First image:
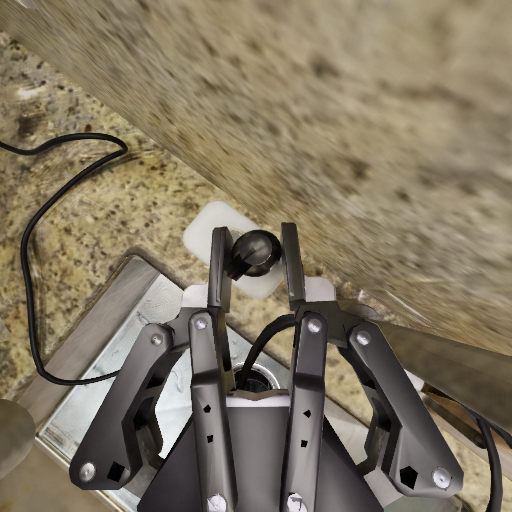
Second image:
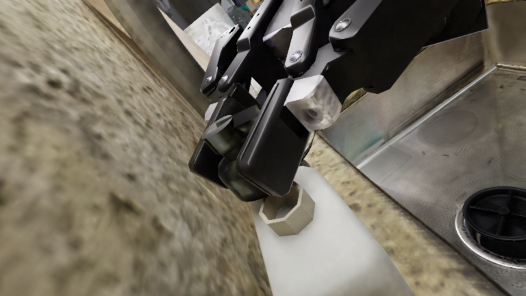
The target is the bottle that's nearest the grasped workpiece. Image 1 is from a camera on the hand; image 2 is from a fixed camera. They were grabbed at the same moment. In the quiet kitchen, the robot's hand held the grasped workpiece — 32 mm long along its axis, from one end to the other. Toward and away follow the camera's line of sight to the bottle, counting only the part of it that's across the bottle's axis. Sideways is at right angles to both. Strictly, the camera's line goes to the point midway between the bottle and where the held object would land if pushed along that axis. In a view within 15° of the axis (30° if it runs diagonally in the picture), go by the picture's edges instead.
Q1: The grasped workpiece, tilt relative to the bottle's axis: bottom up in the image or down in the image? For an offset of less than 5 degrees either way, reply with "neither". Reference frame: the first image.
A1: neither
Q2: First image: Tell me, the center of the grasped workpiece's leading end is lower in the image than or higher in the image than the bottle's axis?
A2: Lower
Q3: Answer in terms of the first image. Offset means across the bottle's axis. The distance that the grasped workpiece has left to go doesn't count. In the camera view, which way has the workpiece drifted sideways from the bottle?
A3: To the right
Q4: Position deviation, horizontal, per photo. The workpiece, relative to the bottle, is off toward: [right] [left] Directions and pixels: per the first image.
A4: Right
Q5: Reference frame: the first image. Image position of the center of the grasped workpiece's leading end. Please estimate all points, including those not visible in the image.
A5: (256, 255)
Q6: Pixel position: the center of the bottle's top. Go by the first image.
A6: (233, 244)
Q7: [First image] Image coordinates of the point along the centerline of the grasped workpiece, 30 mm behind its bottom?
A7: (255, 248)
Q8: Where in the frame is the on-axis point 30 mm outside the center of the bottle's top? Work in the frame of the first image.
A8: (226, 233)
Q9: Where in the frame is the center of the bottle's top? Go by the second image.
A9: (280, 201)
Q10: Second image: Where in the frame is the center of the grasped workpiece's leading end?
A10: (262, 180)
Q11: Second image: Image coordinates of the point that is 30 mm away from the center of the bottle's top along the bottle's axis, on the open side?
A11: (230, 145)
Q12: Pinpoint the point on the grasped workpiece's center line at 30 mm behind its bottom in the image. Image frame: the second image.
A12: (217, 127)
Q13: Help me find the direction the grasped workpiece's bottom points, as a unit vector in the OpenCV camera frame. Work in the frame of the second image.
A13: [0.56, 0.71, 0.43]
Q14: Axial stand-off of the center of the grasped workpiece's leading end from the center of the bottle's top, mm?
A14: 3.0 mm
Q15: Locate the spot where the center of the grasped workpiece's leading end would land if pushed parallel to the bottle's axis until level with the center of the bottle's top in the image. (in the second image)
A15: (266, 185)
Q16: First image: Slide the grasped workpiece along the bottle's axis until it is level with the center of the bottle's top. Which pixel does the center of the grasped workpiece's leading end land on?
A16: (256, 255)
